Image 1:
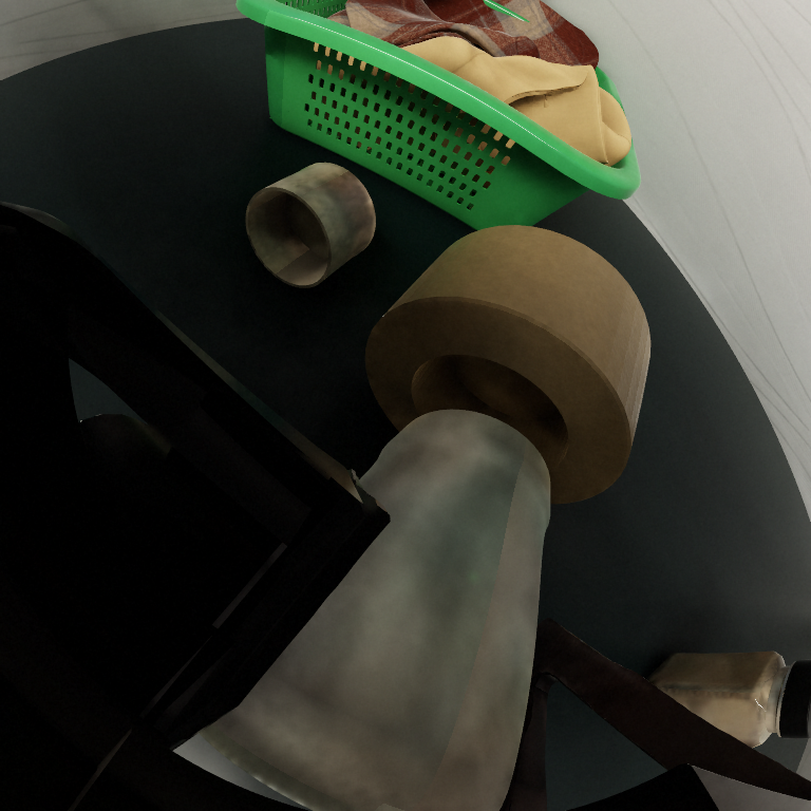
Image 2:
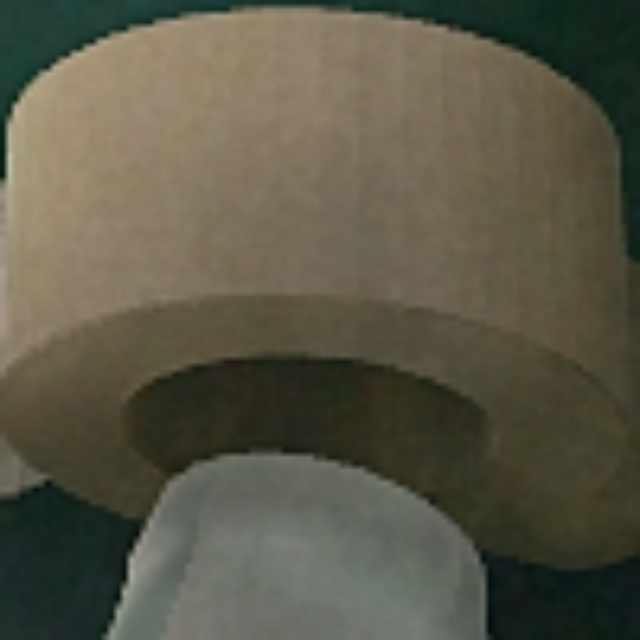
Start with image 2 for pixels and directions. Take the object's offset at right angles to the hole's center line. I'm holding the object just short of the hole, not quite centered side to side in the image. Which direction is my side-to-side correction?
Leftward.

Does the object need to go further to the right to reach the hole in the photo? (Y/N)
N

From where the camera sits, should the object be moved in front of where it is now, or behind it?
behind

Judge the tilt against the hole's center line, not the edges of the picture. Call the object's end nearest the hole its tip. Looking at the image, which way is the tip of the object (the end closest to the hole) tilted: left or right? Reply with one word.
right

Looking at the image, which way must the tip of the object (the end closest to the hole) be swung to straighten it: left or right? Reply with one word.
left

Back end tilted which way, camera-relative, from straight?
Toward the camera.

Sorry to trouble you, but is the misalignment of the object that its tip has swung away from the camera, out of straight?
Yes
